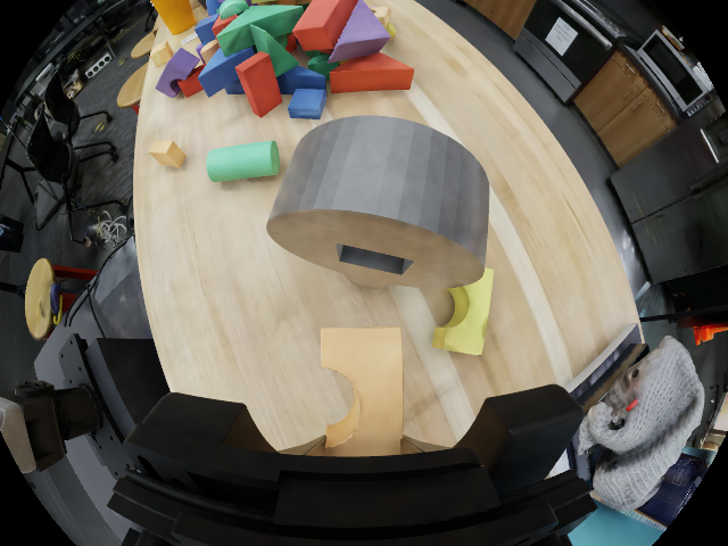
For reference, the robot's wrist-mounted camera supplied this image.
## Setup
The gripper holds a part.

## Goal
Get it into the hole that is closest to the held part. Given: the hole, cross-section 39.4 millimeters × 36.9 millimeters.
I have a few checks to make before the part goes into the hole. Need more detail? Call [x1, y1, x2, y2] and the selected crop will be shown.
[200, 190, 530, 520]
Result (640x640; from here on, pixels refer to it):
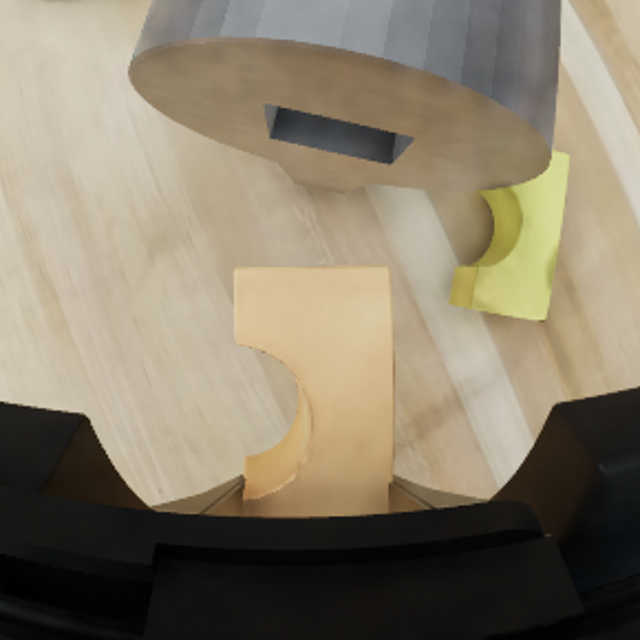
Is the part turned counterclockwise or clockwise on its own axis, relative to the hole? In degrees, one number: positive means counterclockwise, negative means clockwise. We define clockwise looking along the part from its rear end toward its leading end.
-4.5
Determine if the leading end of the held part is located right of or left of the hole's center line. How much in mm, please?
Right, 0.3 mm
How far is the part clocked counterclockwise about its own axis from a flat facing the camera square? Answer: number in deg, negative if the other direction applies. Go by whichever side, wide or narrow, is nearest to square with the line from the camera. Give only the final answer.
-5.9
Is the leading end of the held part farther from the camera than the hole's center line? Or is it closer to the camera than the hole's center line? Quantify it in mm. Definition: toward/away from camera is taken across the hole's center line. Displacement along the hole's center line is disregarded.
Unclear from this view: probably between 10.0 mm closer and 1.0 mm farther. A closer look or another angle would help.
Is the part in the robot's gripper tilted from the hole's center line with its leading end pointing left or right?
Left
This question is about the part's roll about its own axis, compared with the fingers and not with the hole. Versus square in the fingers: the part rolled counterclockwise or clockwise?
Clockwise
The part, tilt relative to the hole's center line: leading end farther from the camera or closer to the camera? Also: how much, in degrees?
Farther, 0.5°
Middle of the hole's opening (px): (334,137)
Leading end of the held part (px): (306,267)
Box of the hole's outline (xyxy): [262, 102, 416, 165]
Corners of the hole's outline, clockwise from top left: (262,102), (416,137), (390,165), (269,138)
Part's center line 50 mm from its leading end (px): (310,444)
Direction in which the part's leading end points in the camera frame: [-0.02, -0.98, 0.21]
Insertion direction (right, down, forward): [0.22, -0.96, 0.20]
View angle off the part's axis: 89.3°
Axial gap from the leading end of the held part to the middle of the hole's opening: 37.0 mm
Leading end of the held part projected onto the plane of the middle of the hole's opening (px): (335,137)
